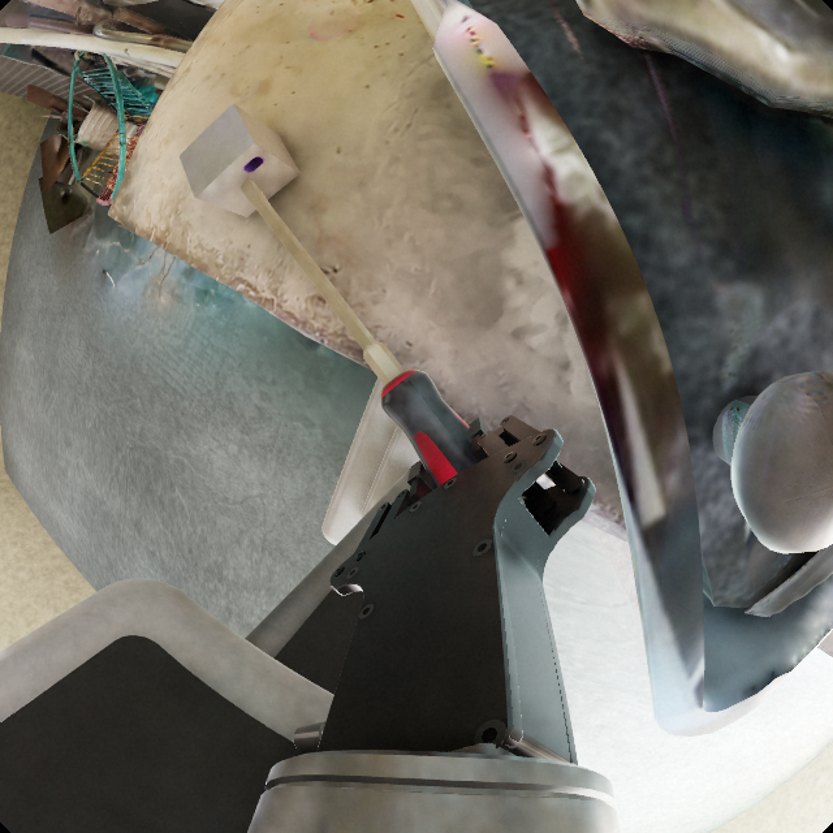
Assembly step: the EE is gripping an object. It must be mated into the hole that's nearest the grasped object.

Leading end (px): (244, 182)
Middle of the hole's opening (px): (253, 164)
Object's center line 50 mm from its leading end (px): (288, 240)
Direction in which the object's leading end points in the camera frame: [-0.61, -0.80, -0.01]
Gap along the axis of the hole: 4.6 mm
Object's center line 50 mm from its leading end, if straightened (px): (277, 249)
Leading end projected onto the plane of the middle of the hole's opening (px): (241, 176)
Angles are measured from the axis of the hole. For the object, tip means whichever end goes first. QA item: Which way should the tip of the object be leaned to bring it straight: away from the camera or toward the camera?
The tip should be leaned 2° toward the camera.
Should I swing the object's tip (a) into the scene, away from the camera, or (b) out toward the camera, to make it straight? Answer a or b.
b
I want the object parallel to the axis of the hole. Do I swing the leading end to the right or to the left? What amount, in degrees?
Right, 8°
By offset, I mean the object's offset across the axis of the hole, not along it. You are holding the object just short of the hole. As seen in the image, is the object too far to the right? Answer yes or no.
No
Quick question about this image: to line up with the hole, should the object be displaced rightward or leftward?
It should be displaced rightward.
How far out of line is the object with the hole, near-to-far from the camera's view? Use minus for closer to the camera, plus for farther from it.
+5.0 mm
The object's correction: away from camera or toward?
Toward the camera.
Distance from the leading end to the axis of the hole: 10.2 mm
